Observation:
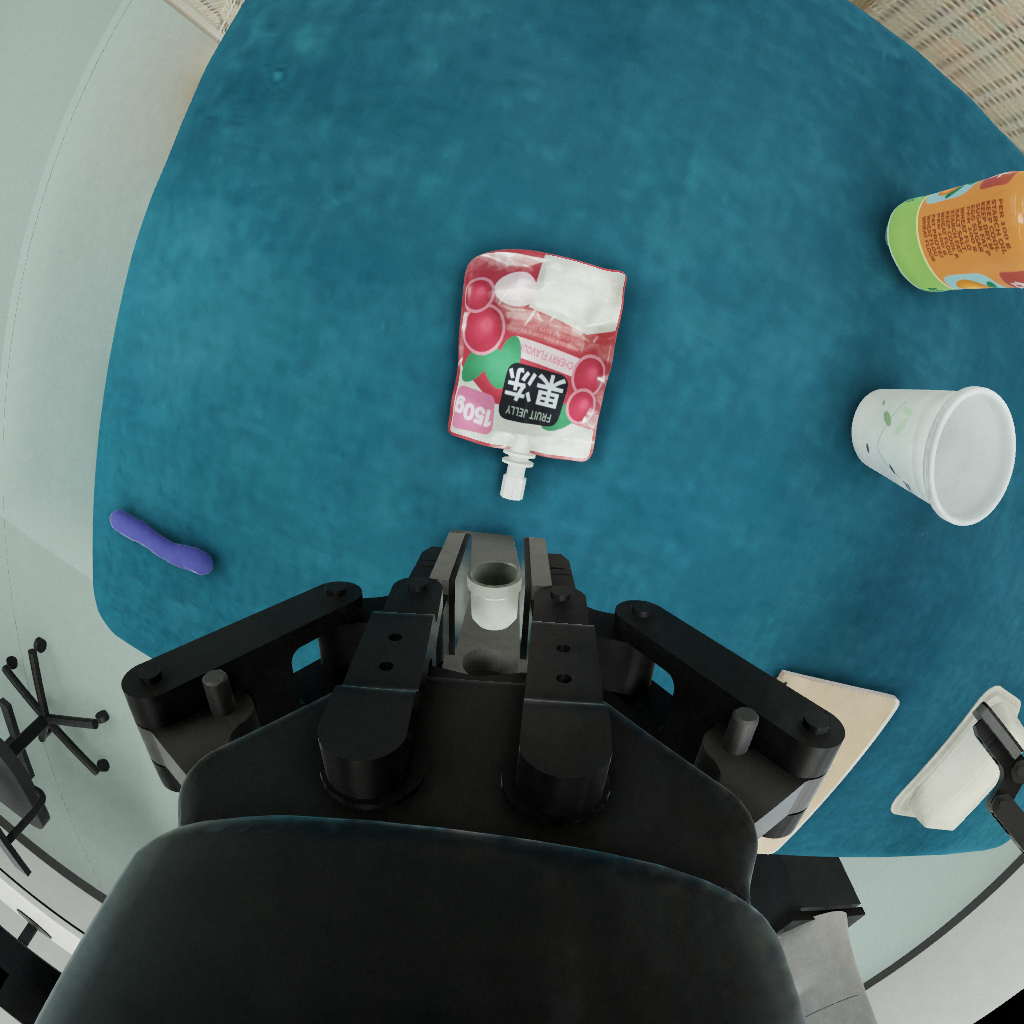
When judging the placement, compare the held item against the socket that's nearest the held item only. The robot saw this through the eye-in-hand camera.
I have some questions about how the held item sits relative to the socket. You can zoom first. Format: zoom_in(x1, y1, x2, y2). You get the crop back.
zoom_in(340, 500, 610, 770)
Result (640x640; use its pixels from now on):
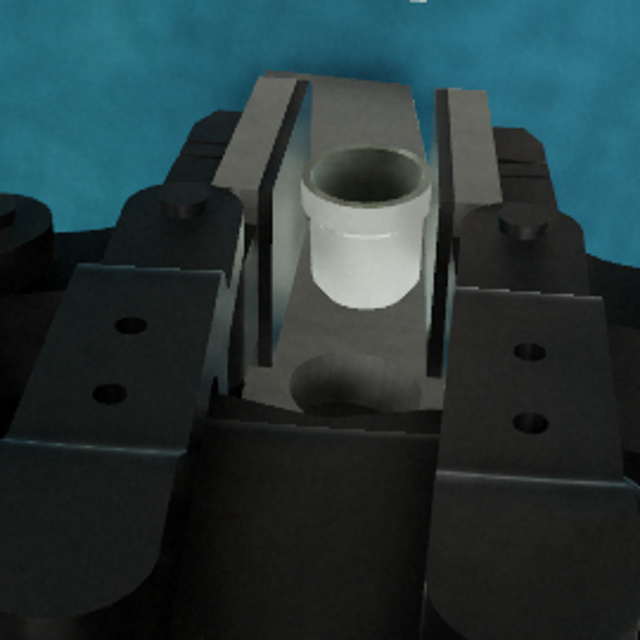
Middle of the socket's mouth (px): (356, 390)
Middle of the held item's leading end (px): (365, 283)
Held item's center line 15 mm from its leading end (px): (367, 186)
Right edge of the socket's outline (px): (424, 400)
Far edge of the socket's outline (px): (362, 353)
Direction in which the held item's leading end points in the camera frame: [-0.03, 0.92, 0.38]
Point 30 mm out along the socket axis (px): (383, 219)
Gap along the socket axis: 25.8 mm
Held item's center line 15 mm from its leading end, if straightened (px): (380, 183)
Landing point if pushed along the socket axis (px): (342, 434)
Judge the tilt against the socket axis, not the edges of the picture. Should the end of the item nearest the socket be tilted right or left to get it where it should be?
left
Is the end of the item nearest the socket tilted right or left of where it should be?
right
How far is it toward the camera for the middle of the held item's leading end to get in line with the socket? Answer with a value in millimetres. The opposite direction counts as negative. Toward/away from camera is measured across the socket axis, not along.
-11.4
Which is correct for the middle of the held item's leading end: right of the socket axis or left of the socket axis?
Left
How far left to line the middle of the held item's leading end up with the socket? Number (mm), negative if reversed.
-1.0
